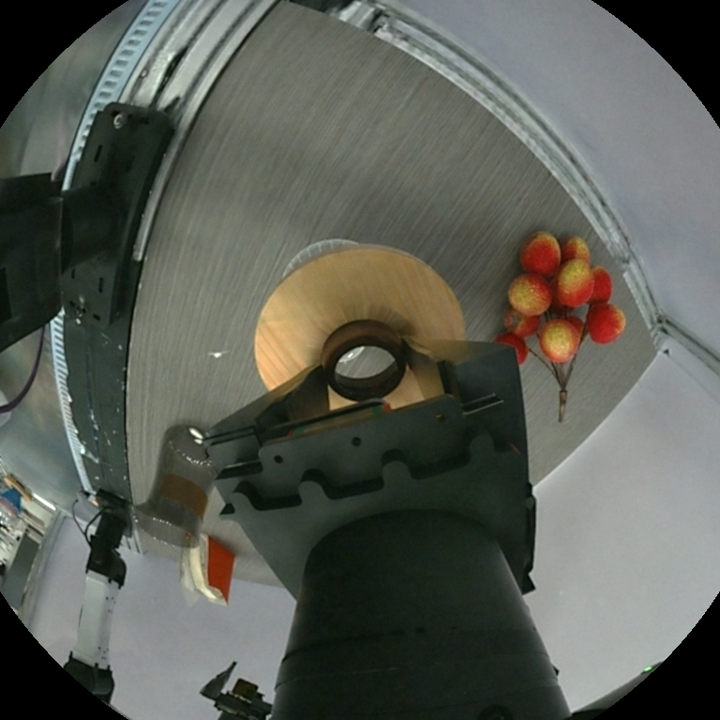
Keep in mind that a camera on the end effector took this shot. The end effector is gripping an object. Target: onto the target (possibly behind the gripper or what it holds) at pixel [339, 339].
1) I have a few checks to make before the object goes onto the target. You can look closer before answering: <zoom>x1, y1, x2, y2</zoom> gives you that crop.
<zoom>200, 130, 530, 460</zoom>
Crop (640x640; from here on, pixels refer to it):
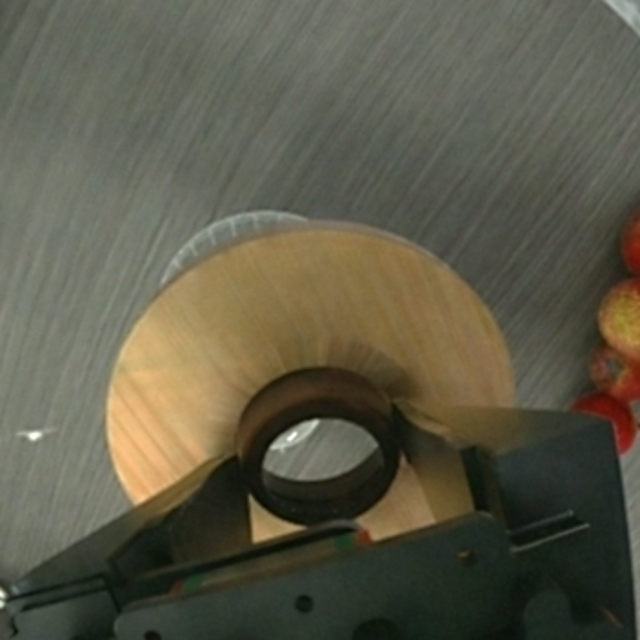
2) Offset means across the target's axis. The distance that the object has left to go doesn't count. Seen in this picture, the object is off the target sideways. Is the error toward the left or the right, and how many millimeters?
Toward the right, 12.2 mm
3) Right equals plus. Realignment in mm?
-12.2 mm
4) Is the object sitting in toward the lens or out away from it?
out
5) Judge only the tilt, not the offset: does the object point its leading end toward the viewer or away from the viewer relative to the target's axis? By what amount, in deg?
Toward, 2°
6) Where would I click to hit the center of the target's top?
(271, 405)
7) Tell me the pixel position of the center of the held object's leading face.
(312, 418)
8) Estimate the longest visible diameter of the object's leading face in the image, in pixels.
388 px
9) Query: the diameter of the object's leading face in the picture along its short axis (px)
336 px
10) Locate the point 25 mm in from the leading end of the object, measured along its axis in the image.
(322, 466)
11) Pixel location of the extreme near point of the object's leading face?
(288, 221)
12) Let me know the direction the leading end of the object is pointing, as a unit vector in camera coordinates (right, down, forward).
[-0.10, -0.56, 0.82]
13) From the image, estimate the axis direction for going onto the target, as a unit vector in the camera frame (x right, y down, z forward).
[-0.10, -0.53, 0.84]
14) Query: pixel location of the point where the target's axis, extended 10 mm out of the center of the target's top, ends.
(272, 421)
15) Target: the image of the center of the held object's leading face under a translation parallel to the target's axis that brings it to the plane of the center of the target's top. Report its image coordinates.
(310, 404)
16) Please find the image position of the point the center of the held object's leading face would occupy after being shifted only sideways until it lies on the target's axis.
(272, 419)
